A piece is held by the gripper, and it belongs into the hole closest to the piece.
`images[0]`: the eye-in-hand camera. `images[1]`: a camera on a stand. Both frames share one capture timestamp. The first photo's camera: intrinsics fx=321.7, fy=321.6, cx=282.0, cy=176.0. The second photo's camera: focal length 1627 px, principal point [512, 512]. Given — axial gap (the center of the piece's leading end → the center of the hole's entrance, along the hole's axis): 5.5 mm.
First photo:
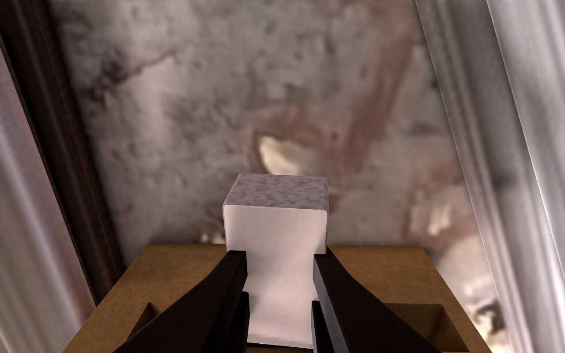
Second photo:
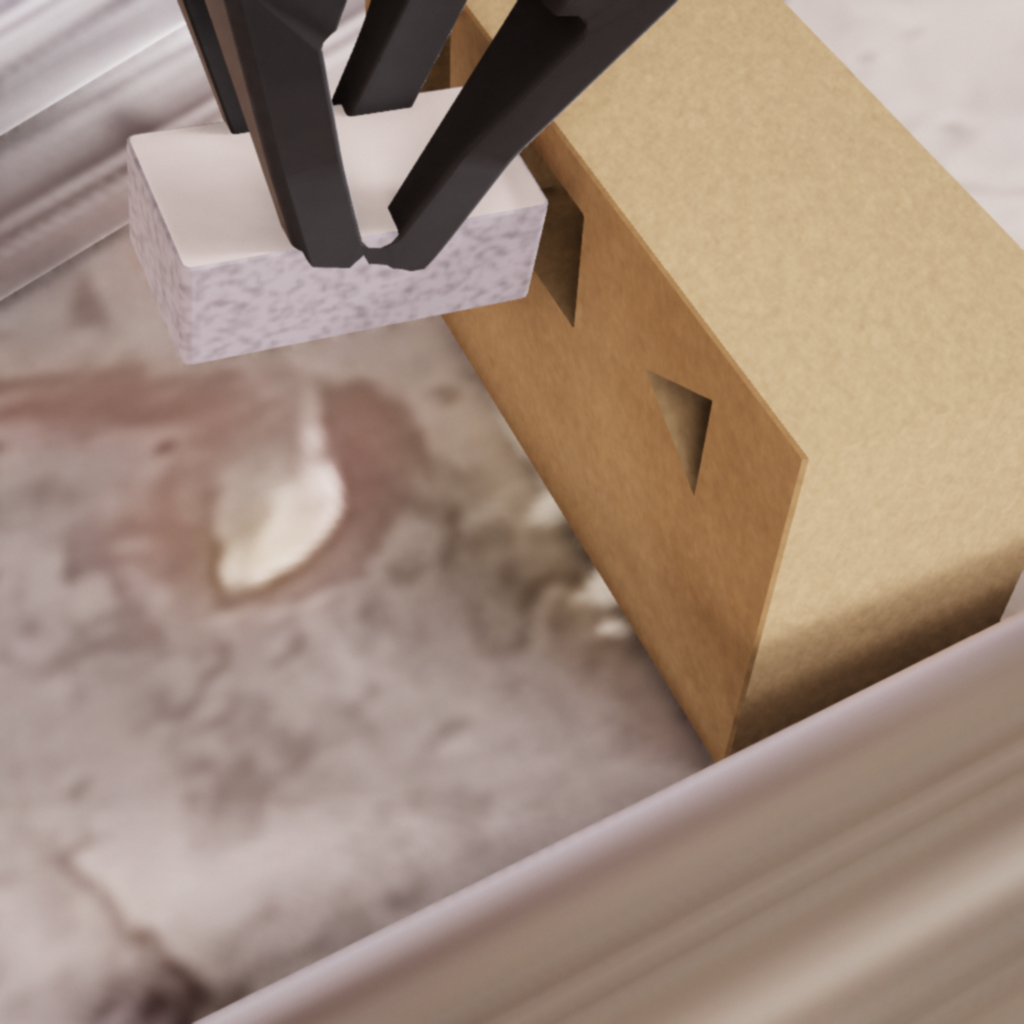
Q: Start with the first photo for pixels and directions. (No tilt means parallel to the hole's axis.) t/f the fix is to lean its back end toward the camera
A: false

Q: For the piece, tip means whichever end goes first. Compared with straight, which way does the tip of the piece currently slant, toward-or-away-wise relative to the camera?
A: Away from the camera

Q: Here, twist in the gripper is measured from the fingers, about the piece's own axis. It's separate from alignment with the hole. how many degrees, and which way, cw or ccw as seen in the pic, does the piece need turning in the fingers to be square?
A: 6° ccw

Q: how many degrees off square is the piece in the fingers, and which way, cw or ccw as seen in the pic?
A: 6° cw

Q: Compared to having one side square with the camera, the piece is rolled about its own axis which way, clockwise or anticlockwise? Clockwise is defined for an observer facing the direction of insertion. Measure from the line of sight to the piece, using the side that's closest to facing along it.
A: Clockwise

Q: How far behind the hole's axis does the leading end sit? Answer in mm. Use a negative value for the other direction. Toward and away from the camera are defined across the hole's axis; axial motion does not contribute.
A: -5.4

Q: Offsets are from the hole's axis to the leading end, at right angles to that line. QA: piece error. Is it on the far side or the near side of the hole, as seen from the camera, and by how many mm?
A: Near side, 5.4 mm

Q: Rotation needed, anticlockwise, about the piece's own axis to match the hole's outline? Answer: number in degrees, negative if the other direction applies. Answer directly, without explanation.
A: +4

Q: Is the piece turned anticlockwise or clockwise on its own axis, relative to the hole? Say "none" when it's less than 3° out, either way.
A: Clockwise
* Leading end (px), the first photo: [280, 322]
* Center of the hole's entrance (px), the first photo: [279, 322]
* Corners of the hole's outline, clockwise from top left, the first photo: [242, 300], [320, 301], [324, 348], [232, 346]
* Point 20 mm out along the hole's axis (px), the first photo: [279, 281]
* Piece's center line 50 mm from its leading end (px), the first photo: [279, 211]
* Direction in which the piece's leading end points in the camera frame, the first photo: [0.00, 0.90, 0.44]
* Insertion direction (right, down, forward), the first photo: [0.01, 0.94, 0.35]
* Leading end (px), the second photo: [503, 190]
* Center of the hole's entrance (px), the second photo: [533, 209]
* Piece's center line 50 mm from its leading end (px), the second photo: [204, 242]
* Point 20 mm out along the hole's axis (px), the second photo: [422, 239]
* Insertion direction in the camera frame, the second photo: [0.91, -0.30, 0.29]
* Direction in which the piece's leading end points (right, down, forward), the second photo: [0.90, -0.23, 0.36]
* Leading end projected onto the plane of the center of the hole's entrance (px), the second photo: [533, 182]
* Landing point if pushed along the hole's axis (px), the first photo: [280, 333]

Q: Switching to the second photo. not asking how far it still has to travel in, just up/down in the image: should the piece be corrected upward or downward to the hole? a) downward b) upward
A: a
